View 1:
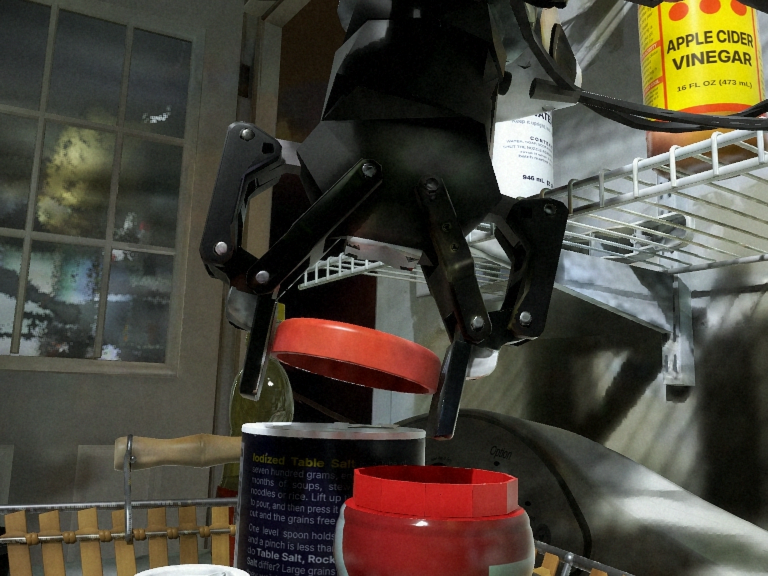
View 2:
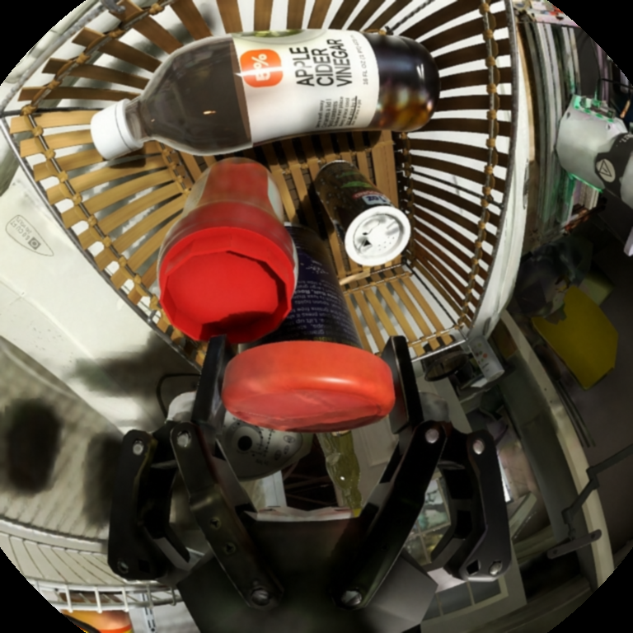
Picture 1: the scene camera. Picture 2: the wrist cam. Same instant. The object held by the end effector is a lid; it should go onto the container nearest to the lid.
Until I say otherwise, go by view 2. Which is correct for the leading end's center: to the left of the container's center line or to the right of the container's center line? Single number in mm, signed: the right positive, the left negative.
31.2
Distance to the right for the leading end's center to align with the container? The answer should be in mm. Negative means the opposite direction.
-31.2
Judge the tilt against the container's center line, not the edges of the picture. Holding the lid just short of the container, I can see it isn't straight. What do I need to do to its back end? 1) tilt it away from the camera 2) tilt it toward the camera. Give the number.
2
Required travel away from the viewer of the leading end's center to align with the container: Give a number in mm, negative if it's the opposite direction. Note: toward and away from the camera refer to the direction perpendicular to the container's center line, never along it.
-12.2
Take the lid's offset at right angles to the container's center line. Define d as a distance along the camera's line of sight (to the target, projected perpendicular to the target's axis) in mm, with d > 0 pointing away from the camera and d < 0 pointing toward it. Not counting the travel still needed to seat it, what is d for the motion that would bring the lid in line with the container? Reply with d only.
-12.2
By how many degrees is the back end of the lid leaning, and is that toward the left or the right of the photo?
11°, toward the left.
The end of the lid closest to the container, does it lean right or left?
It leans right.
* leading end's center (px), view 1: x=352, y=375
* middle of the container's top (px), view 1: x=434, y=473
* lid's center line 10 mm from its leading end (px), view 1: x=358, y=349
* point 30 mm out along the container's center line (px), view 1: x=436, y=389
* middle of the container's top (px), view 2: x=225, y=305
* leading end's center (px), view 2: x=308, y=383
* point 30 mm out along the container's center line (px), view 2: x=223, y=365
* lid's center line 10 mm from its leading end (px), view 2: x=307, y=407
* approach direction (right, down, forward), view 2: [-0.19, -0.74, 0.65]
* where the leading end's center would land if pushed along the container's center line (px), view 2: x=295, y=318
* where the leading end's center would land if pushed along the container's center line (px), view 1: x=348, y=467
